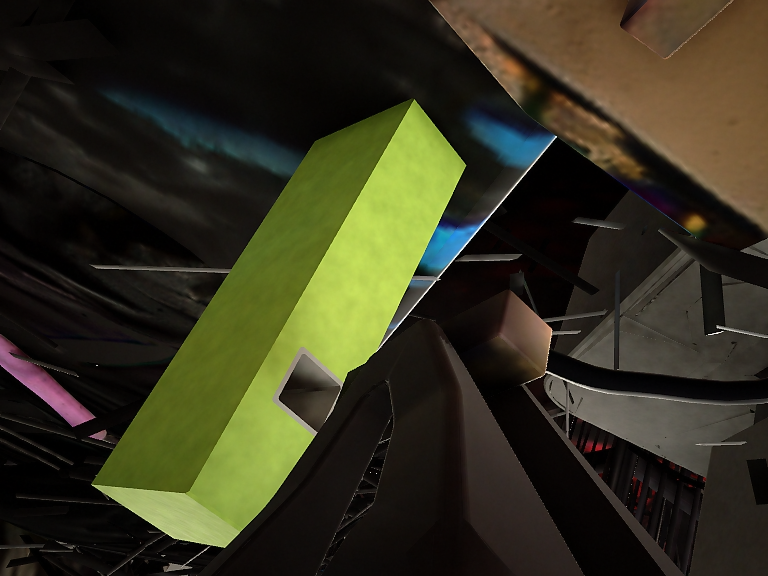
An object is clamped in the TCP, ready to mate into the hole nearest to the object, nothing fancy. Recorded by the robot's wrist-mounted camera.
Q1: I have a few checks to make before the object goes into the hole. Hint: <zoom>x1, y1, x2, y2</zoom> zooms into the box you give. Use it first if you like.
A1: <zoom>200, 206, 570, 576</zoom>
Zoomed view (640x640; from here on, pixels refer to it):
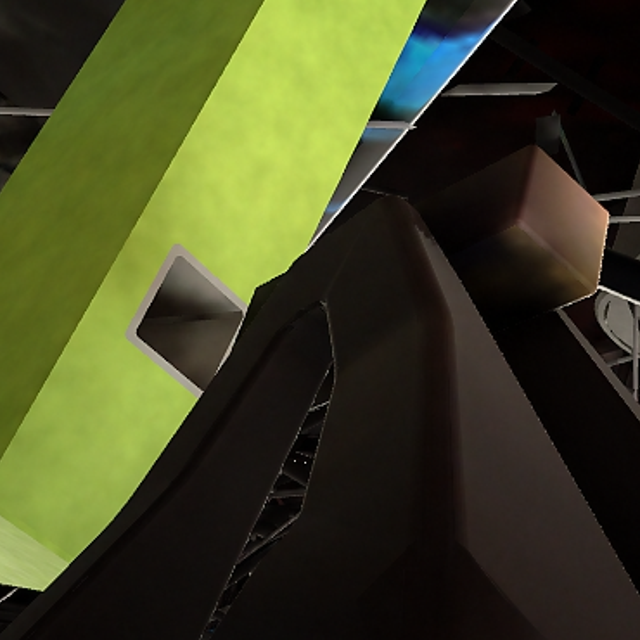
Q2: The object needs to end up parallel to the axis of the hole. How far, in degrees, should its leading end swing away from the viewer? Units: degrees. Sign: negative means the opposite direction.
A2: 0
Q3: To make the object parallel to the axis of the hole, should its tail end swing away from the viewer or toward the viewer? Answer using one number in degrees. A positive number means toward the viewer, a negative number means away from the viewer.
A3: 0
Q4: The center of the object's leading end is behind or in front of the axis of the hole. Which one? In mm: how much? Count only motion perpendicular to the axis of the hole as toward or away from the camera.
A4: 0 mm
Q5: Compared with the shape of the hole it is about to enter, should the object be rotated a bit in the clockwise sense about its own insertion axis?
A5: No
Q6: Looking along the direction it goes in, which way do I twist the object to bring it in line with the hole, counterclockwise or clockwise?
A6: Twist it 2° counterclockwise.
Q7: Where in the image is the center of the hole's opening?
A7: [191, 323]
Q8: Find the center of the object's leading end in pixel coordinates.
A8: [277, 350]
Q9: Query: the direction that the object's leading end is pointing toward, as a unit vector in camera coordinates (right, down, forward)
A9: [-0.65, 0.40, 0.65]
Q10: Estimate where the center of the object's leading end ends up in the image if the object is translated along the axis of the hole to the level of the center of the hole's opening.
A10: [196, 353]
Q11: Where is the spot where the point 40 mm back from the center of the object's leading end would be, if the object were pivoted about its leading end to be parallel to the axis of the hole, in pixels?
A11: [587, 336]
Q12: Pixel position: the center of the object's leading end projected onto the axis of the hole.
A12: [272, 317]
